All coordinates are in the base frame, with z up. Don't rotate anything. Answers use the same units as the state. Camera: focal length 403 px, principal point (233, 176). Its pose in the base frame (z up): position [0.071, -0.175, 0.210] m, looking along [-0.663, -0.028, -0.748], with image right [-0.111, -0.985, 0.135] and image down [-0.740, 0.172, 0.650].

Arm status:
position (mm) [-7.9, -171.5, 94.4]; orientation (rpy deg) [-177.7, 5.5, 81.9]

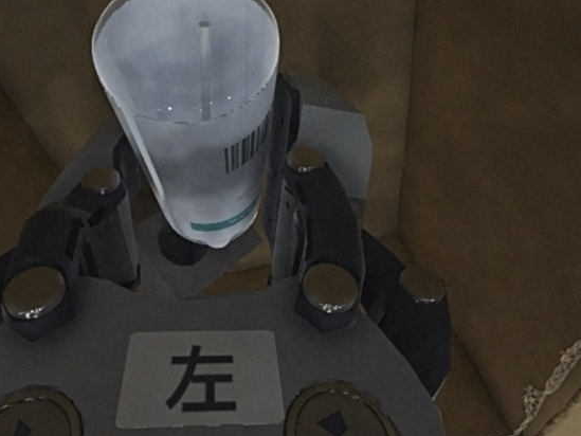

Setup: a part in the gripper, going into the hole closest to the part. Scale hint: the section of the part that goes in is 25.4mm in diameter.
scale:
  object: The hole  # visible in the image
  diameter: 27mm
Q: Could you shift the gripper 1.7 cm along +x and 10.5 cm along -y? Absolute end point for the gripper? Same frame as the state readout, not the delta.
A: [9.1, -276.5, 94.4]

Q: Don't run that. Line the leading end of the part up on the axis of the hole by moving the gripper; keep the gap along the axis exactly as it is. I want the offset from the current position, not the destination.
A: [6.3, 14.7, 2.7]

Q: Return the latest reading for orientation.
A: [-177.7, 5.5, 81.9]
